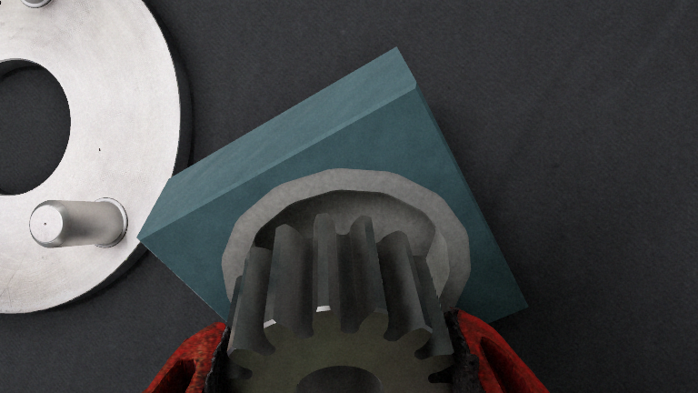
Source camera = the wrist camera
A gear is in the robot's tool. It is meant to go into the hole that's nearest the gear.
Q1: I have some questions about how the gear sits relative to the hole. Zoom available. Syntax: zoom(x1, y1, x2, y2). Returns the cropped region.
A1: zoom(130, 3, 520, 393)
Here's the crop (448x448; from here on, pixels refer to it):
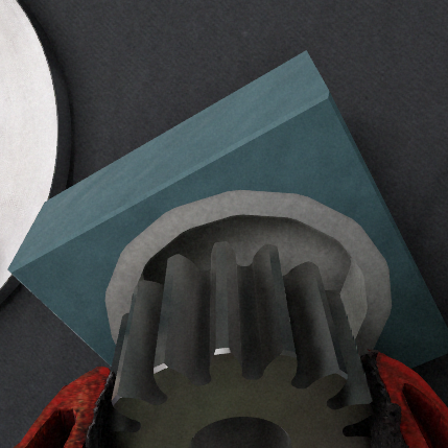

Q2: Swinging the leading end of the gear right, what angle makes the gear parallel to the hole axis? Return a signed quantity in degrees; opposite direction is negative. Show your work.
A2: Leading end at (235, 331)
20 mm back along its center line: (238, 420)
If it were straight, that would be at (238, 420)
The difference has a component of 0.1 px right
At about 6.28 px/mm, that's 0.1 / 6.28 = 0.0 mm
Its tail end leans asin(0.0 / 20) = 0° that way
Answer: 0

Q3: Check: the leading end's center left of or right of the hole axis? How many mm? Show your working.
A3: Leading end at (235, 331), hole at (250, 314)
Gap along the axis ≈ 4.0 mm
Pushed straight in, it lands at (234, 316)
Its miss has a component of 16.4 px left
Scale that way ≈ 5.05 px/mm
Offset = 16.4 / 5.05 = 3.2 mm
Answer: left, 3.2 mm
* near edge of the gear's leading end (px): (228, 239)
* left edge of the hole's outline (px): (132, 322)
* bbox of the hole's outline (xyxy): [132, 215, 365, 393]
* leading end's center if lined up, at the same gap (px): (251, 328)
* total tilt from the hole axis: 0°
